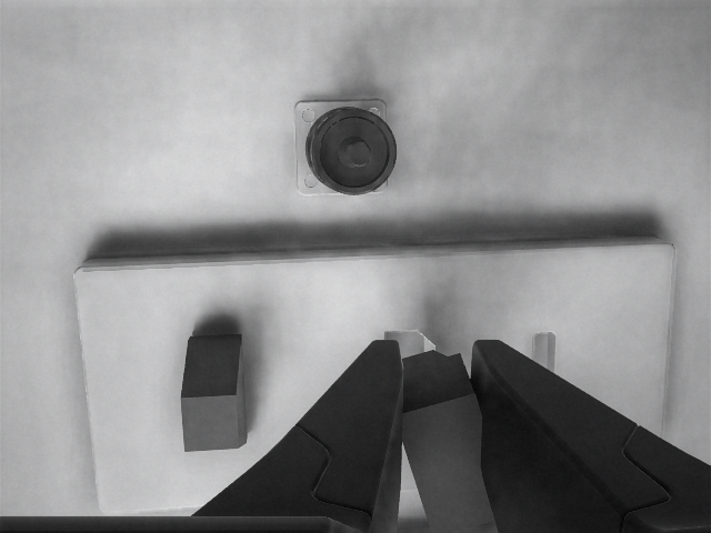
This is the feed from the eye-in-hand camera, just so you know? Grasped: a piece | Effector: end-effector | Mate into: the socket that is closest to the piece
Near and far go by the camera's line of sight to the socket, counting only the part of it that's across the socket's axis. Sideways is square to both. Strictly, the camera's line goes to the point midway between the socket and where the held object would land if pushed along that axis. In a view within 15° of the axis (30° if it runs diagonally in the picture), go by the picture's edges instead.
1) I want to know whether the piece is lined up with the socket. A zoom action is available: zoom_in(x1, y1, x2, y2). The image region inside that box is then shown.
zoom_in(350, 290, 580, 520)
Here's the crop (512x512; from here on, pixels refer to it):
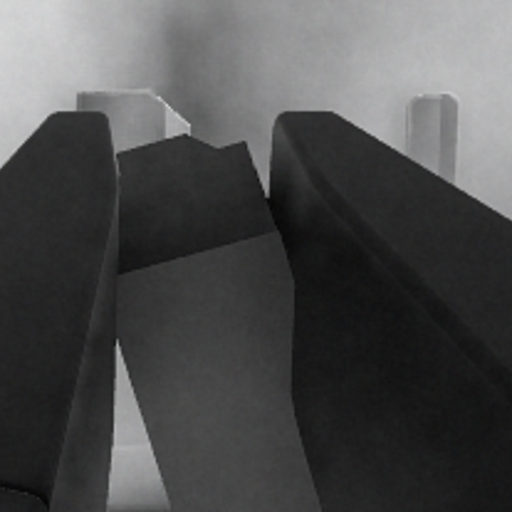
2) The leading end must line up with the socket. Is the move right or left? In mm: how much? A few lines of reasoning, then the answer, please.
Leading end at (190, 229), socket at (130, 189)
Gap along the axis ≈ 10.2 mm
Pushed straight in, it lands at (166, 186)
Its miss has a component of 33.1 px right
Scale that way ≈ 11.23 px/mm
Offset = 33.1 / 11.23 = 2.9 mm
Answer: 2.9 mm left
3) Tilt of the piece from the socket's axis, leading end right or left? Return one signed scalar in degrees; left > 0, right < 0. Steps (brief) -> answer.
Leading end at (190, 229)
20 mm back along its center line: (219, 350)
If it were straight, that would be at (251, 337)
The difference has a component of 33.6 px left
At about 14.28 px/mm, that's 33.6 / 14.28 = 2.4 mm
Its rear end leans asin(2.4 / 20) = 7° that way, so its leading end points right
Answer: -7
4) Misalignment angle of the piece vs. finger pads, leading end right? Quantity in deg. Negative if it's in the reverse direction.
0
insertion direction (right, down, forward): [-0.10, -0.20, 0.97]
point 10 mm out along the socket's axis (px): (151, 232)
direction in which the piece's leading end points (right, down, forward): [0.01, -0.24, 0.97]
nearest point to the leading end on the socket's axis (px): (151, 233)
